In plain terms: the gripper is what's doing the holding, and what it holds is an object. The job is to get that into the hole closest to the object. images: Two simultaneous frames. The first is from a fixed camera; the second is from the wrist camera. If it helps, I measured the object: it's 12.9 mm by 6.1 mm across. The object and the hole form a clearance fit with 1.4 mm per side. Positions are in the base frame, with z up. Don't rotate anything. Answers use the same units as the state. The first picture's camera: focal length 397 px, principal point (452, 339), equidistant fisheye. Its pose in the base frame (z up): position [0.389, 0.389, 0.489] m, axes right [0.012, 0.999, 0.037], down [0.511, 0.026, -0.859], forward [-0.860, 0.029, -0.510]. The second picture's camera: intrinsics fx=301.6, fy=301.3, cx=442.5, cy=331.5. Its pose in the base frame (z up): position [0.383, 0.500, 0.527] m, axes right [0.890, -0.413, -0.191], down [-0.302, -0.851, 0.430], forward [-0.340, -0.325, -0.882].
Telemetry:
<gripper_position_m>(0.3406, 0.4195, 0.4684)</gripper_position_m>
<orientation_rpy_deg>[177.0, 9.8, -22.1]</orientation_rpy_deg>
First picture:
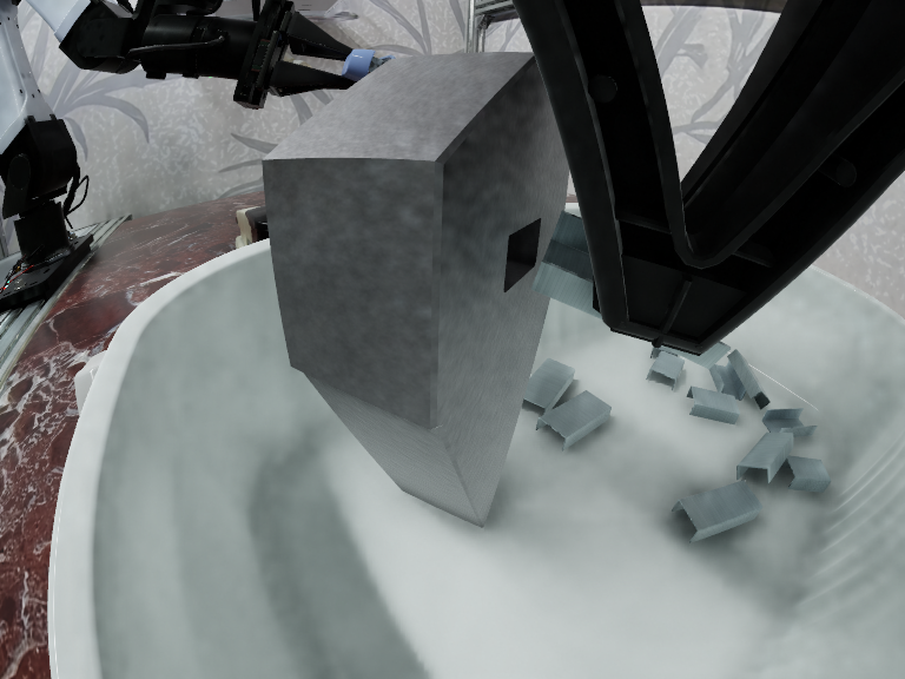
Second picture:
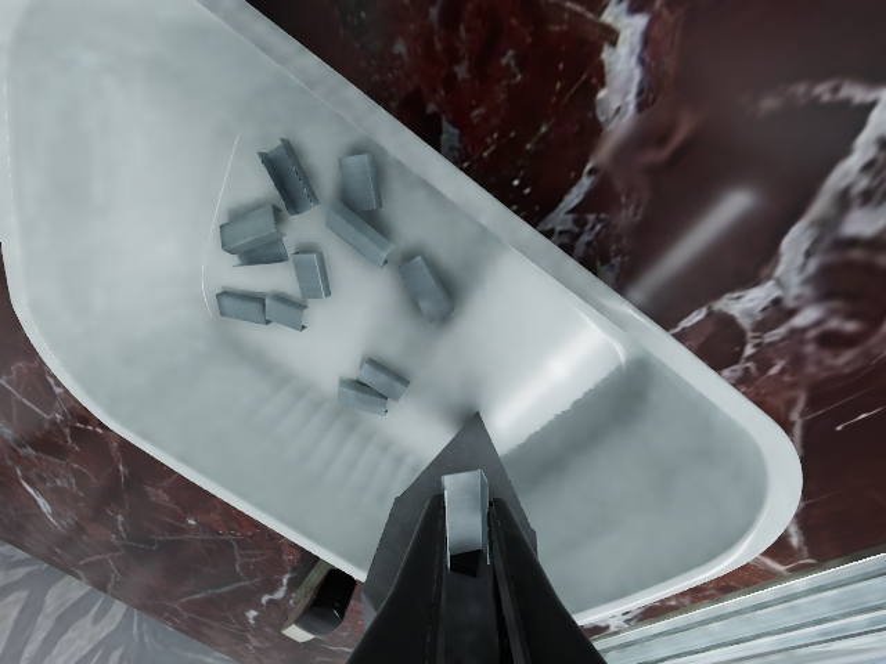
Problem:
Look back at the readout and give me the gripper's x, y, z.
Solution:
(0.3406, 0.4195, 0.4684)
